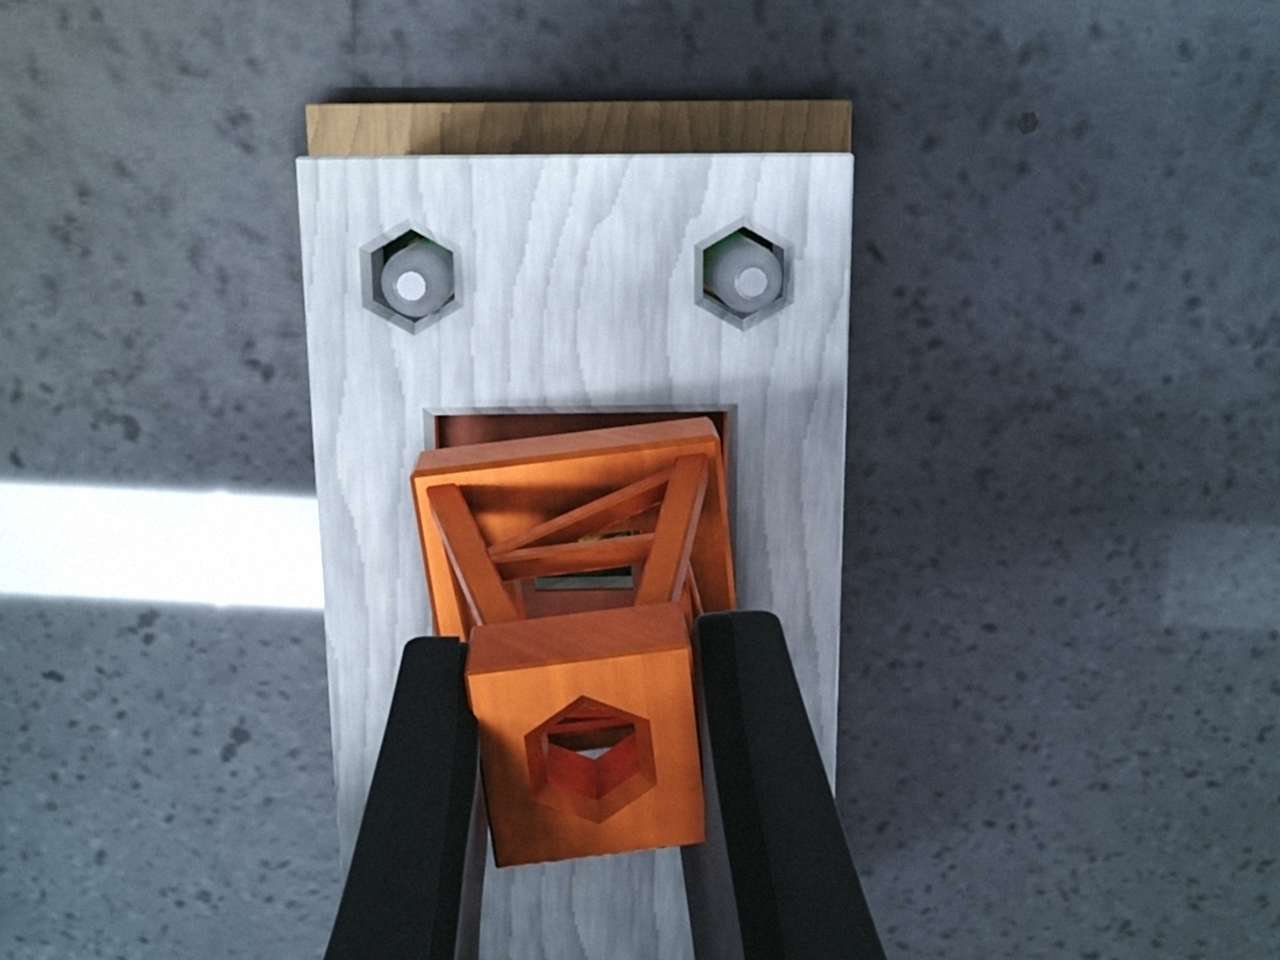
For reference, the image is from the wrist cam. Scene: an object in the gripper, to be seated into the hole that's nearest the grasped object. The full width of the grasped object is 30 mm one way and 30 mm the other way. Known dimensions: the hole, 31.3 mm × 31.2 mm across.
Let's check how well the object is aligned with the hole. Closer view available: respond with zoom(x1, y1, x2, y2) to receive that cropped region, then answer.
zoom(190, 160, 810, 780)
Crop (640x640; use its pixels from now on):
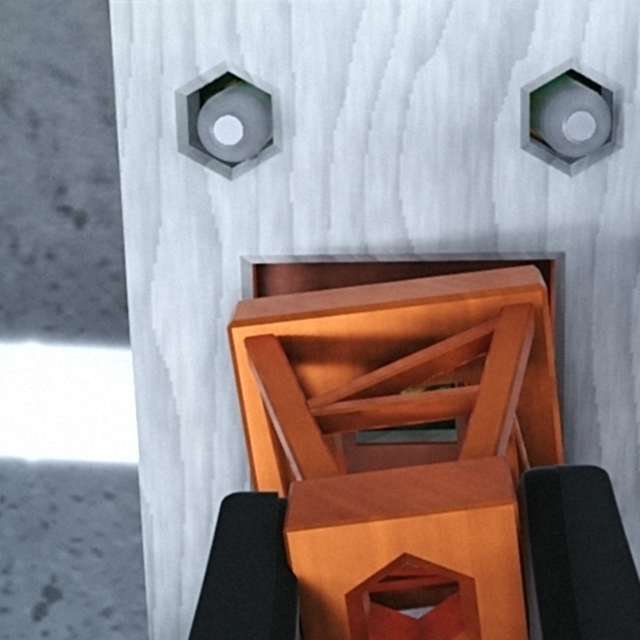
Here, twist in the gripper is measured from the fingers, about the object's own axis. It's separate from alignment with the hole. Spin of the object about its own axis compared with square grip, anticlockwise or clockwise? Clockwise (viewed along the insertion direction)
anticlockwise
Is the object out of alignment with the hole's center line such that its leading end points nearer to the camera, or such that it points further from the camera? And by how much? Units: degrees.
3° nearer
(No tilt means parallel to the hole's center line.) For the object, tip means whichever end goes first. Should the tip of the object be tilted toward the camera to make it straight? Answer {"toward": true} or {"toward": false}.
{"toward": false}
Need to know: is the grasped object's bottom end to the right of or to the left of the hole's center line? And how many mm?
0.2 mm left
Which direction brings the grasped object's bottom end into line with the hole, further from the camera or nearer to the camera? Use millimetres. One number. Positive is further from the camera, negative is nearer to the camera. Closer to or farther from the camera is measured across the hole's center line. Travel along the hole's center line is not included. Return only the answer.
-0.1
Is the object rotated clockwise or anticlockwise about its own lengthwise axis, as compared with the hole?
anticlockwise
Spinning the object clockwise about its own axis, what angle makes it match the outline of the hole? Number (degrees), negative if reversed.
6
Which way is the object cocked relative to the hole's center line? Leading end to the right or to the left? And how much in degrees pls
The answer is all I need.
1° left
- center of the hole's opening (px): (406, 409)
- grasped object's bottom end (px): (404, 423)
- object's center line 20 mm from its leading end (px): (408, 503)
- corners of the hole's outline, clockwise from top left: (245, 260), (561, 256), (558, 549), (257, 556)
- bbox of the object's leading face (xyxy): [233, 262, 564, 575]
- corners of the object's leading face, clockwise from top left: (233, 299), (537, 262), (564, 539), (278, 575)
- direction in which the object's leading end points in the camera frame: [-0.06, -0.29, 0.95]
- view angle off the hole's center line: 17°
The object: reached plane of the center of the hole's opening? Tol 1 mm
no
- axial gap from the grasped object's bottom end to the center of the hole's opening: 4.5 mm
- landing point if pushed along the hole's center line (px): (404, 410)
